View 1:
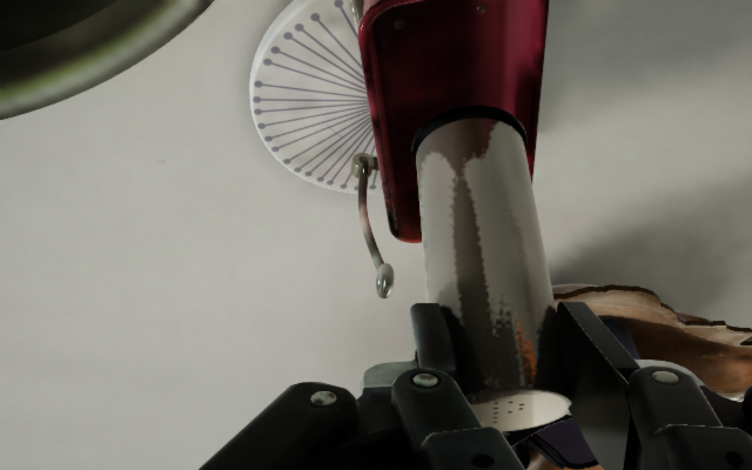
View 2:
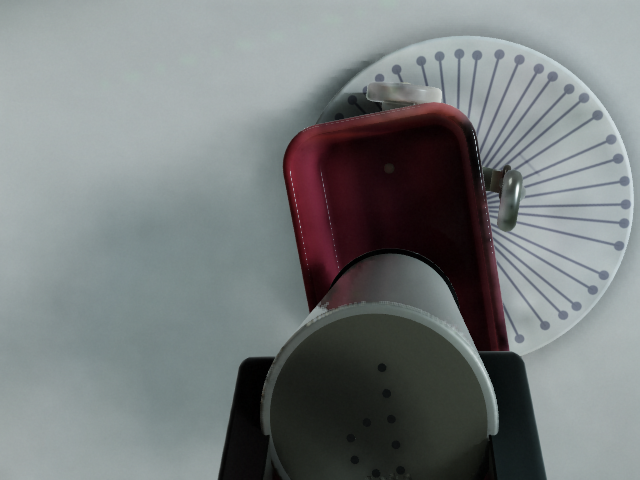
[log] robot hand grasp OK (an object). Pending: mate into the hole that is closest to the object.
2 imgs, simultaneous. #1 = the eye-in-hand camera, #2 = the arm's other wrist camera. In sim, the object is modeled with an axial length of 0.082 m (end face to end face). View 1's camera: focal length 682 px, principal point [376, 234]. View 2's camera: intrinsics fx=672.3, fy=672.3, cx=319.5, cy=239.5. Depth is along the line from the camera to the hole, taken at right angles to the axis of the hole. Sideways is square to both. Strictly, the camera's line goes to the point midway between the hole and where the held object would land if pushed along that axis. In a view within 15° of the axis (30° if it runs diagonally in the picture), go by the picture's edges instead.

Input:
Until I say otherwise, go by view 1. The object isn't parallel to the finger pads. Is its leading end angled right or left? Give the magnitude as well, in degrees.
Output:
1 degree left
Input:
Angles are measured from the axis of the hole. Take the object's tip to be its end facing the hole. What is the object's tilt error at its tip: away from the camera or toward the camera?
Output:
The tip is off by 3° toward the camera.
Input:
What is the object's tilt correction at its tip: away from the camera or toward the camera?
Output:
The tip needs 3° away from the camera.
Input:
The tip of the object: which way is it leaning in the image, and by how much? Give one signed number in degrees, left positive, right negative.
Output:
-7°
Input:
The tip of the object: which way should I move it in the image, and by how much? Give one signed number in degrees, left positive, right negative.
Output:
7°
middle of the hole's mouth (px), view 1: [458, 135]
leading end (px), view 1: [468, 143]
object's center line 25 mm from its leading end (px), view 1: [477, 212]
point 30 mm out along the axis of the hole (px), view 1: [480, 210]
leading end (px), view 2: [391, 314]
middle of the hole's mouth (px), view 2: [401, 309]
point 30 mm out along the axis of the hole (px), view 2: [386, 345]
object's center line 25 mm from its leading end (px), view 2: [388, 334]
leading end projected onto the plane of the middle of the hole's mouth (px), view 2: [393, 310]
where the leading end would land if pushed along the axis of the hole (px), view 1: [465, 134]
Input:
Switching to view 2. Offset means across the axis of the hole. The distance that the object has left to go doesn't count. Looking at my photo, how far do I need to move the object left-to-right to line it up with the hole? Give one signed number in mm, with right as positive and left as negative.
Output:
+2 mm
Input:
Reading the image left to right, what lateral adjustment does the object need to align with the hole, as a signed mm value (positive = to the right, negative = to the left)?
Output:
+2 mm
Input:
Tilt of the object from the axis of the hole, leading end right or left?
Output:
left
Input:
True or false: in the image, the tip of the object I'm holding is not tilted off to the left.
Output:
False
